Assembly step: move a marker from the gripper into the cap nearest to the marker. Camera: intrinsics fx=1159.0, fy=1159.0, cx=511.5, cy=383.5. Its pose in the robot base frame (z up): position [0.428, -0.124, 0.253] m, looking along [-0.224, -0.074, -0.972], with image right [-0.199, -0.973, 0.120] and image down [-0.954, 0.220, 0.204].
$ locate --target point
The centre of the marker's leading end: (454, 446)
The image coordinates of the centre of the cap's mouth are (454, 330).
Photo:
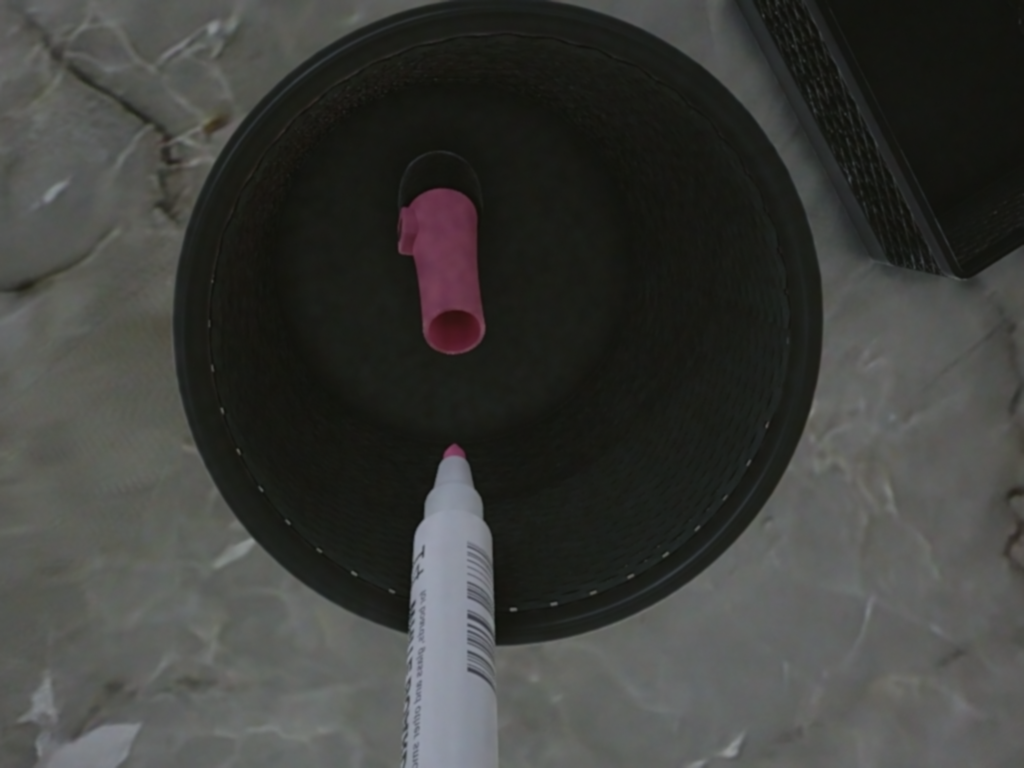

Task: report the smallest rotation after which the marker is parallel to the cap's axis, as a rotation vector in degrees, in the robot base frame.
[2, -11, 2]
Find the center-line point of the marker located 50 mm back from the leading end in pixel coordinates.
(451, 671)
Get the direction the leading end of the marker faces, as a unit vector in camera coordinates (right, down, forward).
[-0.03, -0.50, 0.87]
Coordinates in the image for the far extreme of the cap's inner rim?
(456, 351)
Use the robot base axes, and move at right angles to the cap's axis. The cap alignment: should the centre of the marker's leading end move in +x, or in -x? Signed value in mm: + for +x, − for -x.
1.0
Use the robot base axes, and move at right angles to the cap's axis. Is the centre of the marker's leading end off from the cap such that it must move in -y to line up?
Yes
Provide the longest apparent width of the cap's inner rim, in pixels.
53 px
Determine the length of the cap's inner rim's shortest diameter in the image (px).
41 px
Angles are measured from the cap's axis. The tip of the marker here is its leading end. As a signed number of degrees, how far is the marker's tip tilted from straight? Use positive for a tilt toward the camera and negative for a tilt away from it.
-11°
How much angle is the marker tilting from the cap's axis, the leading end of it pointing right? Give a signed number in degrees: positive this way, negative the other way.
4
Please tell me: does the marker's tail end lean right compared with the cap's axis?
No
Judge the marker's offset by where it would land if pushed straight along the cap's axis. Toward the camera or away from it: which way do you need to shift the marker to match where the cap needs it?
Toward
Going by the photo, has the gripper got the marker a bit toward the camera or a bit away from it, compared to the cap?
A bit away from the camera, 1.4 mm.
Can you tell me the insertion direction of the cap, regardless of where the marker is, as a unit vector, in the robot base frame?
[0.48, -0.09, -0.87]
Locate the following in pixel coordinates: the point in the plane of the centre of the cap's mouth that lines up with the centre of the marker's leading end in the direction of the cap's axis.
(443, 338)
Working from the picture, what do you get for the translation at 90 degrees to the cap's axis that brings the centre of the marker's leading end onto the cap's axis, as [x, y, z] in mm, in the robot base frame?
[1.0, -2.2, 0.8]
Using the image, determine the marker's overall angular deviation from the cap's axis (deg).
12 degrees
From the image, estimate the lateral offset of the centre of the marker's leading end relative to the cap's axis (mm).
2.5 mm
